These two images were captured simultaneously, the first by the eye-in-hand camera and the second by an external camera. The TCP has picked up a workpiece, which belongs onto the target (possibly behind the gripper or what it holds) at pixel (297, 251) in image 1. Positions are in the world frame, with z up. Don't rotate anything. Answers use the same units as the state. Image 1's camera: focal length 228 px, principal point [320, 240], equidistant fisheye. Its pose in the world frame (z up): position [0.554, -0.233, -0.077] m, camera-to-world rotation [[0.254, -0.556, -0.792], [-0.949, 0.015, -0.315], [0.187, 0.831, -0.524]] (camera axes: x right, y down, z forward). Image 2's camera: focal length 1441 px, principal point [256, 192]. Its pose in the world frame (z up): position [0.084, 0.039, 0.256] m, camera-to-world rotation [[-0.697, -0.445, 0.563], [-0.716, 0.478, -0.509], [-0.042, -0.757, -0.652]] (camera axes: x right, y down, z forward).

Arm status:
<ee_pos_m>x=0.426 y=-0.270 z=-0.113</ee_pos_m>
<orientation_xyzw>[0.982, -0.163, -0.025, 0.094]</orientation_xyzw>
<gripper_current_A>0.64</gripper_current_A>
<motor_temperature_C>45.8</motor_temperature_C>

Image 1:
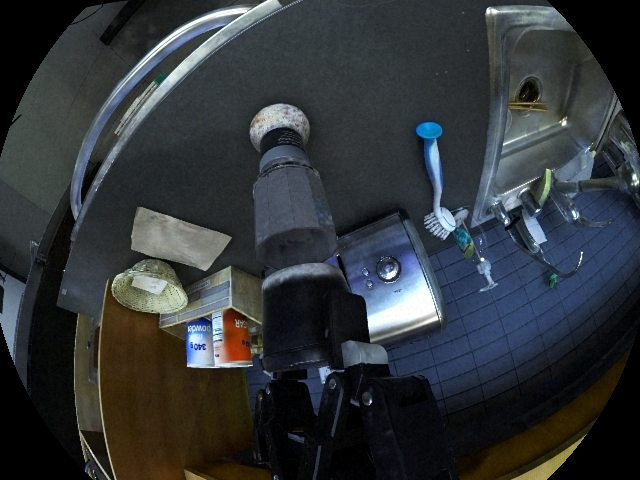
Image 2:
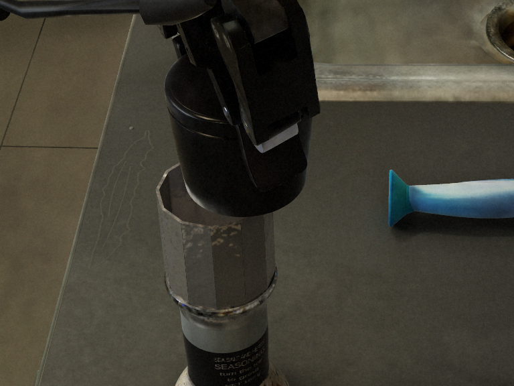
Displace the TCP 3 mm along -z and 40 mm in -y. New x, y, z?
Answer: x=0.426 y=-0.310 z=-0.116
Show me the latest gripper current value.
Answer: 0.64 A
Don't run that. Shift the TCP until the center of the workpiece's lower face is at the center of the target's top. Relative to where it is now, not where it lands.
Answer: x=0.016 y=0.004 z=-0.012
